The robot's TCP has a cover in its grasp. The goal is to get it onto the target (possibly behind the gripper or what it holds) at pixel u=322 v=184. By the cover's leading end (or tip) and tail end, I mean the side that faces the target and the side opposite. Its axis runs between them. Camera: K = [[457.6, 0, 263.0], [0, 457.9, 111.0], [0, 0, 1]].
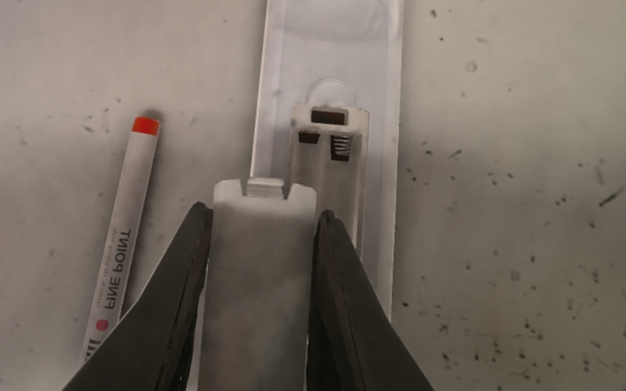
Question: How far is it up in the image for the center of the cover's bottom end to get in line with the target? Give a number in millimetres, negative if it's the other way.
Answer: +0.2
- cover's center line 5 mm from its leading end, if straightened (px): x=263, y=185
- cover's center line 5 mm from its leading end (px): x=265, y=187
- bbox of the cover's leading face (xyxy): [246, 180, 281, 191]
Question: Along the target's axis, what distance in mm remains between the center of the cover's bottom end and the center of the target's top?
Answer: Can't tell exactly when looking along the axis: probably 18 to 34 mm. A side view would help.
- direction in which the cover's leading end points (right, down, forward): [-0.05, 0.07, 1.00]
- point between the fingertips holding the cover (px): x=262, y=228
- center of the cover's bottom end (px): x=264, y=185
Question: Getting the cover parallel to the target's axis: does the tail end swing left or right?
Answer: left
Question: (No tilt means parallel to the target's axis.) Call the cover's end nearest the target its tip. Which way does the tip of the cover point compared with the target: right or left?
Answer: Left
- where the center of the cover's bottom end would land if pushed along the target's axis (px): x=264, y=184
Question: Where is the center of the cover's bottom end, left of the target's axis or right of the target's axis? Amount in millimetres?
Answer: left, 18.5 mm
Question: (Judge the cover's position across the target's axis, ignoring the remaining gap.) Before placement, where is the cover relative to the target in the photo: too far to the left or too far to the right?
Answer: It's too far to the left.
